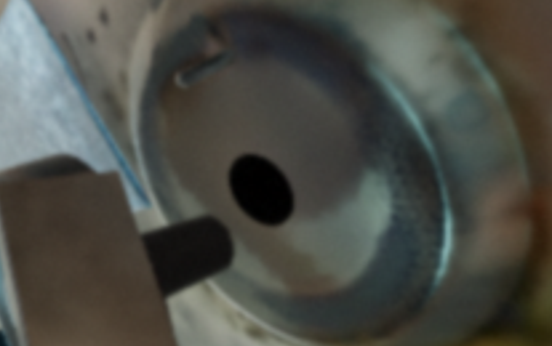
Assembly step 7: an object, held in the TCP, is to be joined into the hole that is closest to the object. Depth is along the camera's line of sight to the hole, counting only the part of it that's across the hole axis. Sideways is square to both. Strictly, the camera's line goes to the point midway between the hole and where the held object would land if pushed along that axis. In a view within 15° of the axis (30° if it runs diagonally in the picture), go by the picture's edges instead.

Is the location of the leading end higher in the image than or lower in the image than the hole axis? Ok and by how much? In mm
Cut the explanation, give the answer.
lower, 4.6 mm
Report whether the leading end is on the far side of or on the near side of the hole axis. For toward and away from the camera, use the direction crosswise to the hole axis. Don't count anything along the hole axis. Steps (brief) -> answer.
Leading end at [216, 241], hole at [259, 190]
Gap along the axis ≈ 22.0 mm
Pushed straight in, it lands at [273, 202]
Its miss has a component of 4.2 px to the near side
Scale that way ≈ 2.61 px/mm
Offset = 4.2 / 2.61 = 1.6 mm
Final answer: near side
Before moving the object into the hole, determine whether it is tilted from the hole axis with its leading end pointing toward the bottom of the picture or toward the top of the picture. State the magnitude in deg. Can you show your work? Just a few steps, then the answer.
Leading end at [216, 241]
10 mm back along its center line: [183, 254]
If it were straight, that would be at [188, 260]
The difference has a component of 7.9 px toward the top of the picture
At about 4.12 px/mm, that's 7.9 / 4.12 = 1.9 mm
Its back end leans asin(1.9 / 10) = 11° that way, so its leading end points toward the bottom of the picture
Final answer: down, 11°
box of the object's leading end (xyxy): [198, 213, 236, 269]
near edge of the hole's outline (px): [283, 173]
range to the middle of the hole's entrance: 17.0 cm
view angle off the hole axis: 49°
